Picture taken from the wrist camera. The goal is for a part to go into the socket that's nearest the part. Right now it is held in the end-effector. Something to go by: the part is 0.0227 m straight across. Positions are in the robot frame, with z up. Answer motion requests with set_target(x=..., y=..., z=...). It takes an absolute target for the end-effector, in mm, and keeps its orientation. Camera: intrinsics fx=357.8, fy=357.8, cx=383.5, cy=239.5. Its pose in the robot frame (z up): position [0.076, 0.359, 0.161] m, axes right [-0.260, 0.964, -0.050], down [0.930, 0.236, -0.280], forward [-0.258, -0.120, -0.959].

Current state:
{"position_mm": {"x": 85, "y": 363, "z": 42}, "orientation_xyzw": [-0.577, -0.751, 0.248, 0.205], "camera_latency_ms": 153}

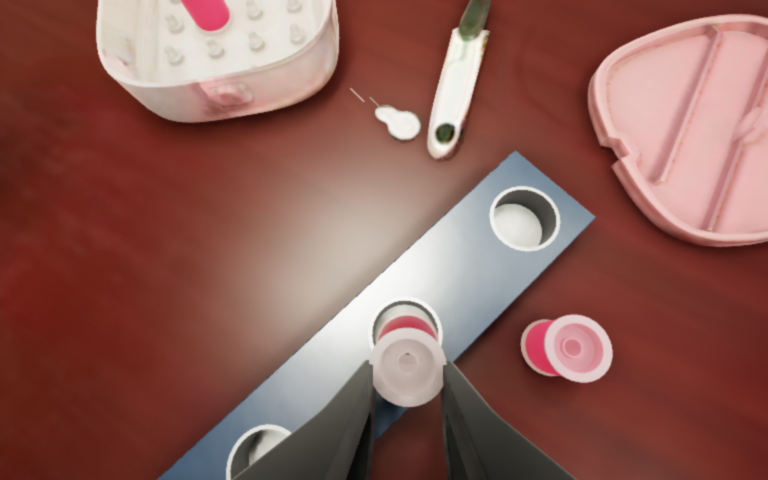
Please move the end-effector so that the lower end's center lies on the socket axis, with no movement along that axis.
set_target(x=82, y=362, z=42)
